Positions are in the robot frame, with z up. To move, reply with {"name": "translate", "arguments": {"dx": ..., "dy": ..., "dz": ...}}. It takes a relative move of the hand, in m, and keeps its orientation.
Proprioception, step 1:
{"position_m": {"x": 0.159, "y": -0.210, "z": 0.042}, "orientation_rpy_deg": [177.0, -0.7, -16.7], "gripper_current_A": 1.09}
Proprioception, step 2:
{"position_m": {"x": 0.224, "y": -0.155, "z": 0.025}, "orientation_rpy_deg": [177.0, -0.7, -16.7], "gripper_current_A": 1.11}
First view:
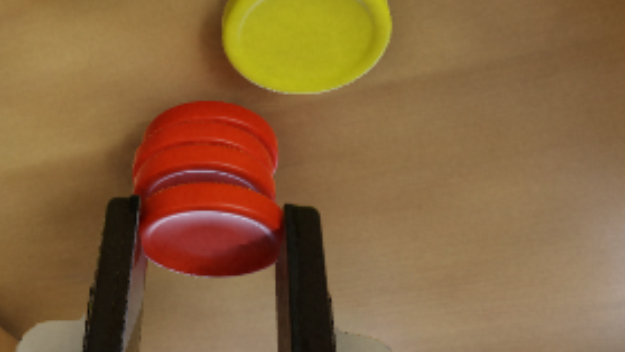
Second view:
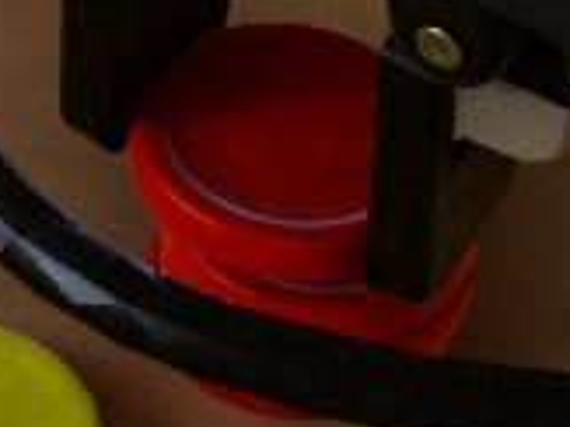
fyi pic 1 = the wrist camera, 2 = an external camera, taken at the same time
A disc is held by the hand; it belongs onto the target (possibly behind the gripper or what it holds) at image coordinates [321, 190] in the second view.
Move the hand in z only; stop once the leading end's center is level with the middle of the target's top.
{"name": "translate", "arguments": {"dx": 0.000, "dy": 0.000, "dz": -0.007}}
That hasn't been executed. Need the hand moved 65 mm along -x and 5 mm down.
{"name": "translate", "arguments": {"dx": -0.065, "dy": 0.000, "dz": -0.005}}
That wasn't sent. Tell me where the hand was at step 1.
{"x": 0.159, "y": -0.210, "z": 0.042}
